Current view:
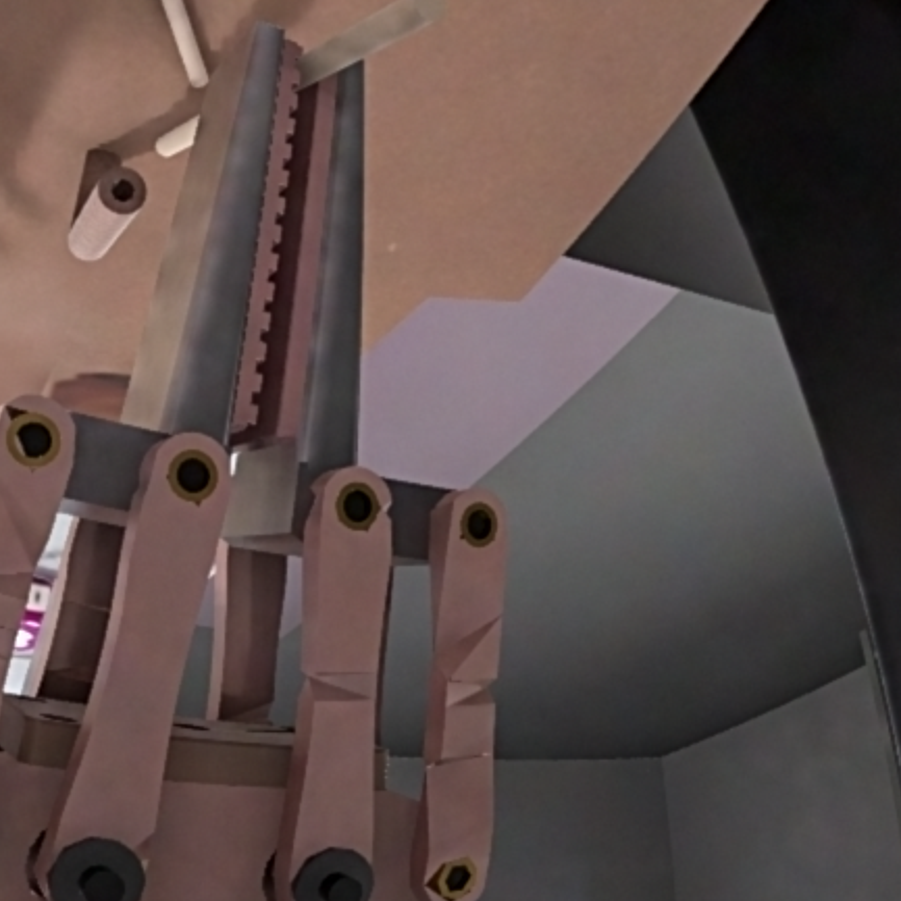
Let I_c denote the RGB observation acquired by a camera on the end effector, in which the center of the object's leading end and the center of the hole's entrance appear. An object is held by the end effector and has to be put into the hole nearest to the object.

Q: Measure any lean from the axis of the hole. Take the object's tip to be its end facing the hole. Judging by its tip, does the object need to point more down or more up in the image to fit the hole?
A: down
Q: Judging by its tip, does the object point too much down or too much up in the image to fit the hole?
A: up
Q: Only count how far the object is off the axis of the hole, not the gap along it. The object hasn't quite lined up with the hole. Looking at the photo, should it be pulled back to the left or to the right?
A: It should be pulled back to the left.
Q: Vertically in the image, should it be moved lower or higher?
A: Lower
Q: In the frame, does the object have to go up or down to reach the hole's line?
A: It has to go down in the frame.
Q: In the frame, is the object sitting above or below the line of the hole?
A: Above
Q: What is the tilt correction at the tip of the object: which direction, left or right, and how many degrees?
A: Right, 5°
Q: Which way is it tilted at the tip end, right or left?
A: left
